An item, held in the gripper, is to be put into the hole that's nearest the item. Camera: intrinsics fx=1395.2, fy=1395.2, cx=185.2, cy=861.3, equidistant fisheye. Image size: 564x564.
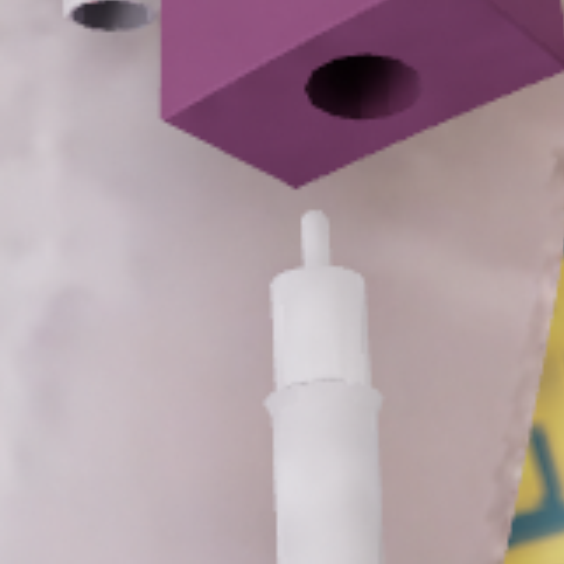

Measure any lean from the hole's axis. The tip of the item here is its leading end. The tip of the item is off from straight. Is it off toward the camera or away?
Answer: toward
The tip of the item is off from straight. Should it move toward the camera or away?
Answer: away
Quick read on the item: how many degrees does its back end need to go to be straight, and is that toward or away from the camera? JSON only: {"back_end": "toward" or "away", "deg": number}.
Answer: {"back_end": "toward", "deg": 5}
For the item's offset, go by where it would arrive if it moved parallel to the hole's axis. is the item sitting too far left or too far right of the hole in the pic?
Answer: too far left
